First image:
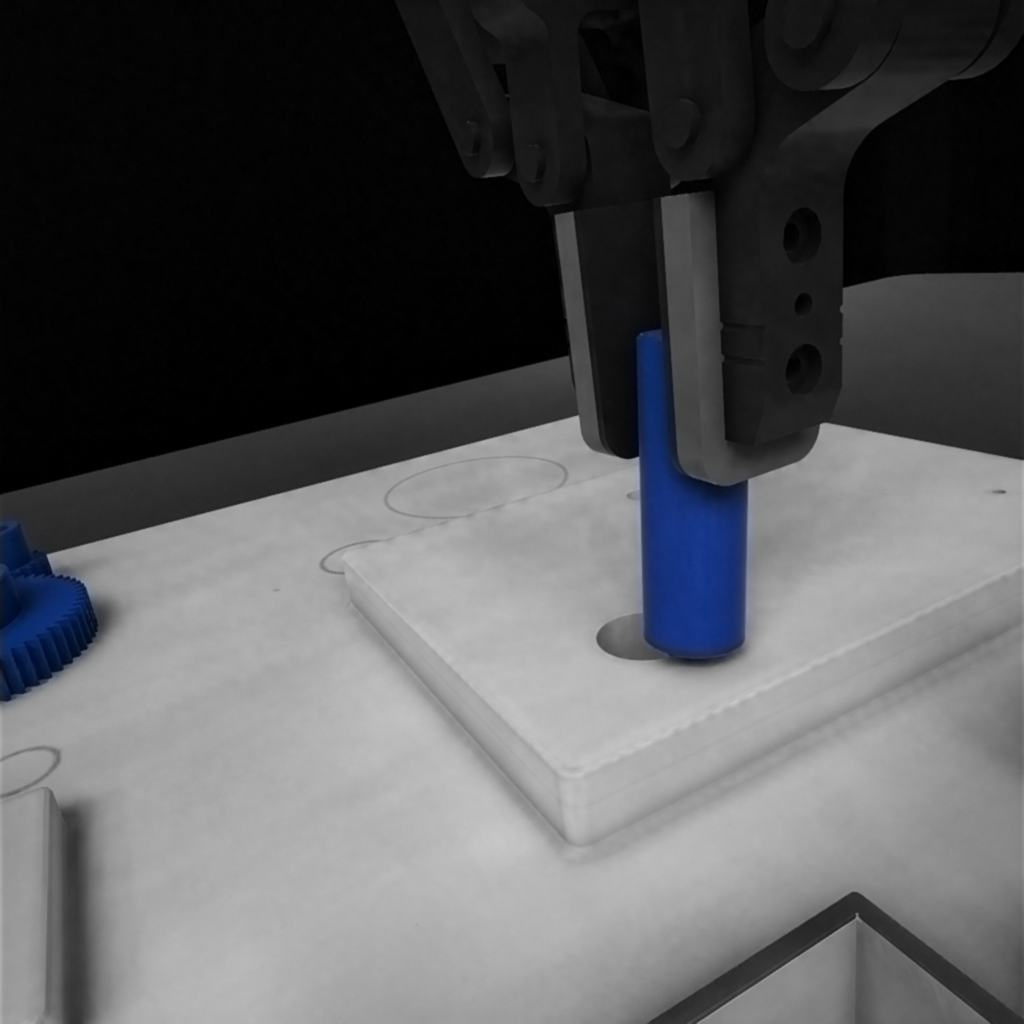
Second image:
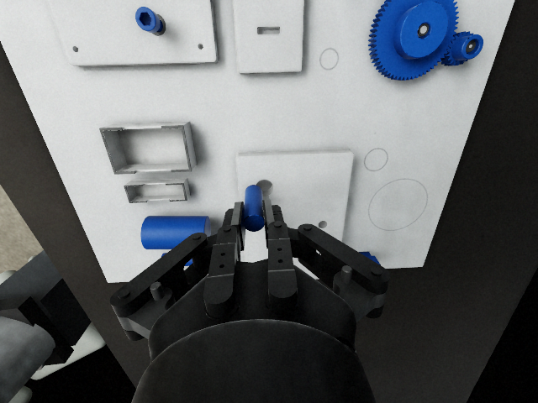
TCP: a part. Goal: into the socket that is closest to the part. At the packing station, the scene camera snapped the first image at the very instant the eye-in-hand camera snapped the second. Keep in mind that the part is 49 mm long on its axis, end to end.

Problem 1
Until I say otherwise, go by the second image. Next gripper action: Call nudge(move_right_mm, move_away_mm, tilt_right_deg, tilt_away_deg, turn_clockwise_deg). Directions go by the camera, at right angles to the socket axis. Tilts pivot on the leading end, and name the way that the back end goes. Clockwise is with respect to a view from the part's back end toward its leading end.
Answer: nudge(10.1, -2.7, -1, -4, 0)
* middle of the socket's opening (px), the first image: (645, 634)
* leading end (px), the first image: (693, 636)
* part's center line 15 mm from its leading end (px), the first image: (693, 550)
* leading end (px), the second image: (253, 192)
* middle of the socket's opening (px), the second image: (264, 188)
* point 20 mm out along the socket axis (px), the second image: (265, 197)
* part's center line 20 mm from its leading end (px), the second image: (253, 203)
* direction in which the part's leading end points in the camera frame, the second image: [-0.06, -0.52, 0.85]
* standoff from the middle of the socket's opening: 2.9 mm
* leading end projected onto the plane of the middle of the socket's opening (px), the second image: (253, 190)
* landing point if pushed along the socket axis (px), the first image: (694, 652)
